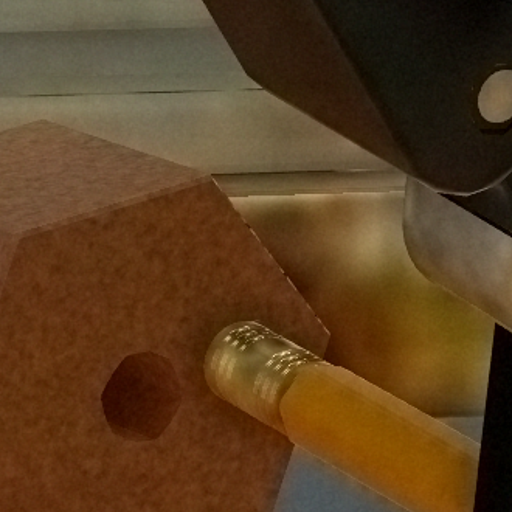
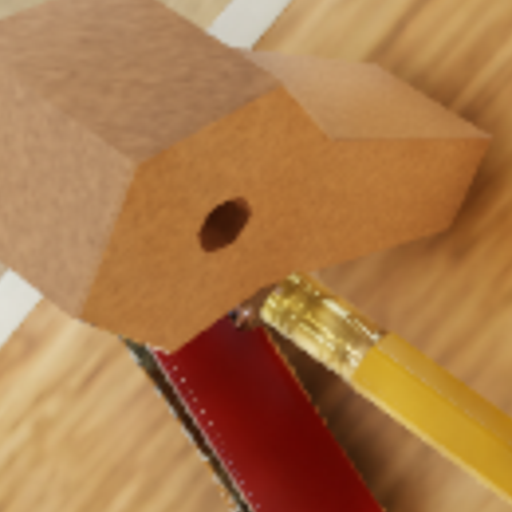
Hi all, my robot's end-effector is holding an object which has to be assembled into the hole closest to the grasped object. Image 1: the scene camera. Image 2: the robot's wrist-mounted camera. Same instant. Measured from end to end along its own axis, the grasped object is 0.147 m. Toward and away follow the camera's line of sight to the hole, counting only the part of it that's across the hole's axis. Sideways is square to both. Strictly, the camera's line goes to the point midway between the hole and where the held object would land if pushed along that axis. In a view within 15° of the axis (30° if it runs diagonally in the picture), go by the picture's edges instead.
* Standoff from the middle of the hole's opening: 16.1 mm
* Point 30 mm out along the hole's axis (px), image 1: (326, 467)
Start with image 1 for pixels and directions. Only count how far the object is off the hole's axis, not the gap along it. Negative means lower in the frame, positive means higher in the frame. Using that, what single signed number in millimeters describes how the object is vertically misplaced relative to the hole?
+6.3 mm
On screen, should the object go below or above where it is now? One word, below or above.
below
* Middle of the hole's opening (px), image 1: (141, 397)
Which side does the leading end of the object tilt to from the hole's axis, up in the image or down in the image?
Up
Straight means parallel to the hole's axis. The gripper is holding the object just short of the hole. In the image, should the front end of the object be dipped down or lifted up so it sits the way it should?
down
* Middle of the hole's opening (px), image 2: (225, 224)
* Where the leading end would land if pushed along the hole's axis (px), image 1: (142, 322)
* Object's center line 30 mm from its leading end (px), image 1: (419, 461)
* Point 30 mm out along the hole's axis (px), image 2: (402, 351)
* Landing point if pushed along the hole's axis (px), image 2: (187, 224)
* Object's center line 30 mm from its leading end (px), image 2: (487, 442)
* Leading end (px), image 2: (284, 294)
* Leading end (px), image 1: (240, 358)
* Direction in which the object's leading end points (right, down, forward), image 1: [-0.53, -0.29, 0.80]
